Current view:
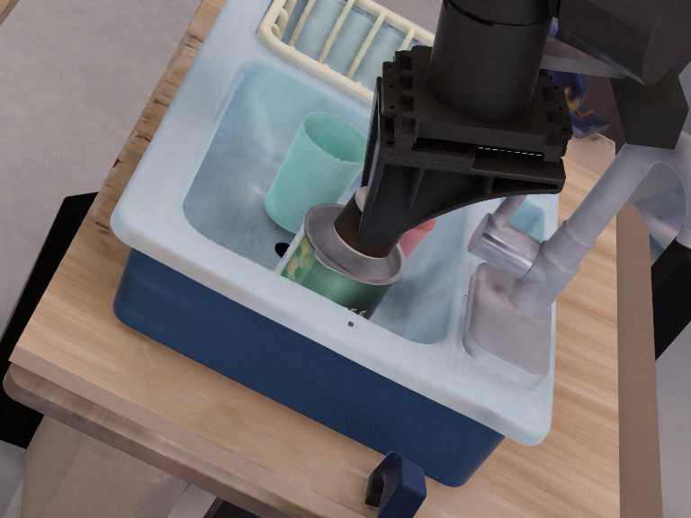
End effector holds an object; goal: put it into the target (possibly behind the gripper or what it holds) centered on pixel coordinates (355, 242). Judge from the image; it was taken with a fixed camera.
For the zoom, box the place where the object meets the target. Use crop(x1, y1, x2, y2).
crop(310, 170, 460, 320)
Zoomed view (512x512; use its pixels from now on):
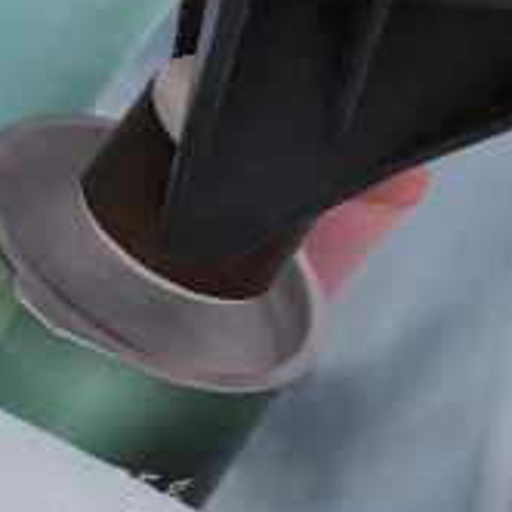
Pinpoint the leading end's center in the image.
(165, 247)
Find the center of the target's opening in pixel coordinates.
(154, 247)
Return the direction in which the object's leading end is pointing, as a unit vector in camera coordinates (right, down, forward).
[-0.50, 0.68, 0.54]
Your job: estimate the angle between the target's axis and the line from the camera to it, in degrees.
57°
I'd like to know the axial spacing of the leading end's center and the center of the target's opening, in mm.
0.9 mm
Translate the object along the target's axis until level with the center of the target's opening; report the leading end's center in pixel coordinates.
(163, 251)
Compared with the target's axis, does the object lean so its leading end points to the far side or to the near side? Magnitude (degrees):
Near side, 1°
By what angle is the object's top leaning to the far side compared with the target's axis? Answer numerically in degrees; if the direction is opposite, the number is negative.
1
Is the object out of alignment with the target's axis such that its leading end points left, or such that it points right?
Left
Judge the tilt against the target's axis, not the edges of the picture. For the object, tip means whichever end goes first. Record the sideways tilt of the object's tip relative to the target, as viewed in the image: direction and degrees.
Left, 3°
